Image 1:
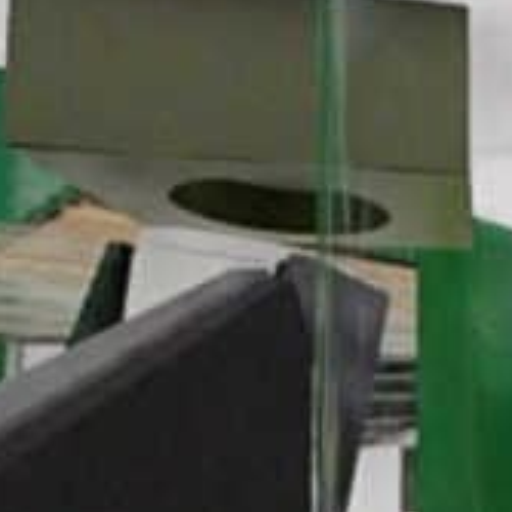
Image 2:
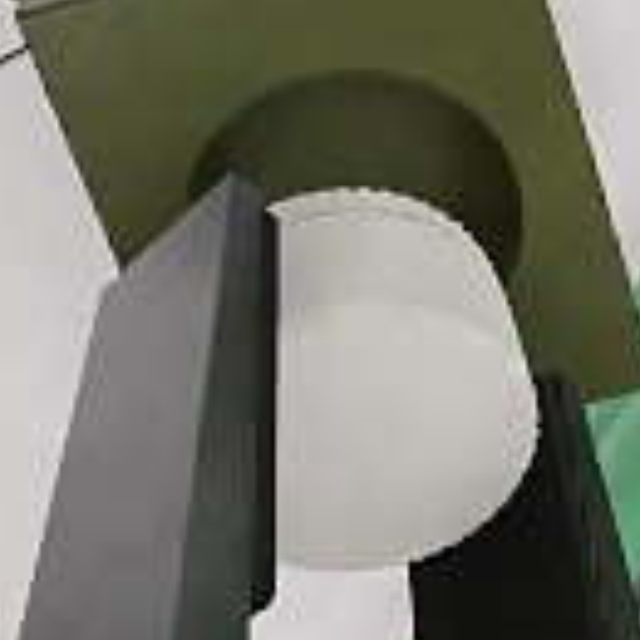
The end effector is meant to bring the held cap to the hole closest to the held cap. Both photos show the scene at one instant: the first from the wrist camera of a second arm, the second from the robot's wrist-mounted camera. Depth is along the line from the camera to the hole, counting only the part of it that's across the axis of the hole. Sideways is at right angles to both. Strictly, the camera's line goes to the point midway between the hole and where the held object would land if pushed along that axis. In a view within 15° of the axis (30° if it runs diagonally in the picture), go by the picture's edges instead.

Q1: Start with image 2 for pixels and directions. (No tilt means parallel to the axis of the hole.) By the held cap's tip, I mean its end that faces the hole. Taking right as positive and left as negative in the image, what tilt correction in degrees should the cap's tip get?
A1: 5°

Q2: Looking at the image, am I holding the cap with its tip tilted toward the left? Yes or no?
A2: Yes

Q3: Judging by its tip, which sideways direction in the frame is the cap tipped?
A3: Left

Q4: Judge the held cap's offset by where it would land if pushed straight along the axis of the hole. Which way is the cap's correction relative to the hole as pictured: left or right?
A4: Right

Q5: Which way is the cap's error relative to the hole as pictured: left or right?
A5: Left

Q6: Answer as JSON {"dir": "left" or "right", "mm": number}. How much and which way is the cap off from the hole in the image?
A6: {"dir": "left", "mm": 2.3}

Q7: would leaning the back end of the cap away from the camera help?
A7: no

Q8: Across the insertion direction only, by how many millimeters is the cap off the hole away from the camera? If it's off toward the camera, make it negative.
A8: +6.1 mm

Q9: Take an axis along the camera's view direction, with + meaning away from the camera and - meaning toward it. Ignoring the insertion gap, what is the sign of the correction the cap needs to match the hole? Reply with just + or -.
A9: -

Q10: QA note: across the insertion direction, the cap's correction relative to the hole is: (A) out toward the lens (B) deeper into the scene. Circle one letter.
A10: A
